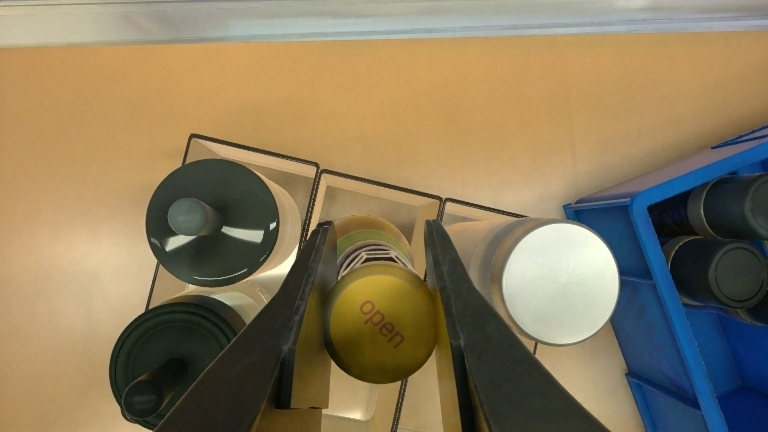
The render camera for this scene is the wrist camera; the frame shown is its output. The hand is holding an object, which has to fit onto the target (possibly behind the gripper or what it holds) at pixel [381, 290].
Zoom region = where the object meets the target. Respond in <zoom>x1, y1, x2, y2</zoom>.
<zoom>280, 200, 500, 420</zoom>
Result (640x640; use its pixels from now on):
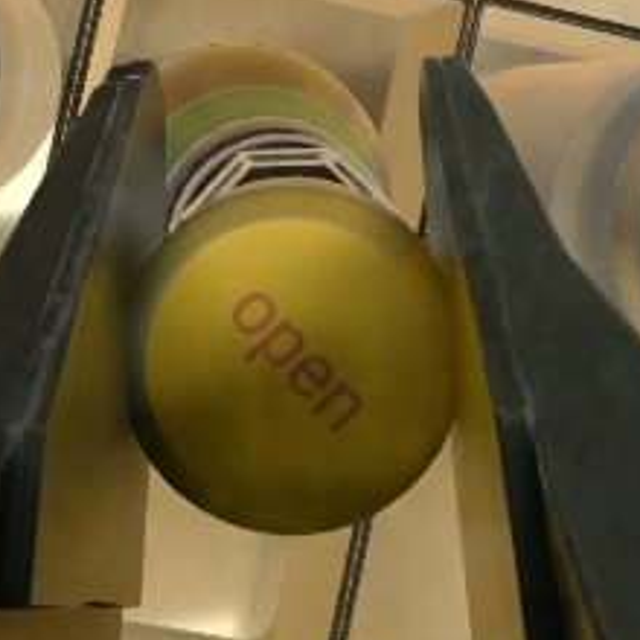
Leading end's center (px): (293, 336)
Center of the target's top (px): (294, 262)
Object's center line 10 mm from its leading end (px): (291, 357)
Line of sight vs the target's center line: 9 degrees
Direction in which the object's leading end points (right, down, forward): [0.02, 0.02, 1.00]
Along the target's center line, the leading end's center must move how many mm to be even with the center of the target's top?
Unclear when looking along the axis: probably 12 to 28 mm. A look from the side would help.
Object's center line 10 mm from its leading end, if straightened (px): (304, 356)
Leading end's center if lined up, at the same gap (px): (309, 281)
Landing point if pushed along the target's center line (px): (280, 312)
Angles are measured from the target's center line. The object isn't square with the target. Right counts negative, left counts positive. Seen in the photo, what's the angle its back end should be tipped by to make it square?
-7°
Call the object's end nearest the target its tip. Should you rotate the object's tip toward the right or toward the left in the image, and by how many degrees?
Toward the left, 7°
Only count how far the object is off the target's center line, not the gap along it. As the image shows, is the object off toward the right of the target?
No
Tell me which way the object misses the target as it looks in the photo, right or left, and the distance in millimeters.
Left, 2 millimeters
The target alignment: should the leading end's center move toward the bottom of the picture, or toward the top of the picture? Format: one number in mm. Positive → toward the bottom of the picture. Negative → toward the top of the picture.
-6
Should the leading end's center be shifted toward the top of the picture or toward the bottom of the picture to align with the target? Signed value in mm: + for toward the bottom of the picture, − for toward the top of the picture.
-6
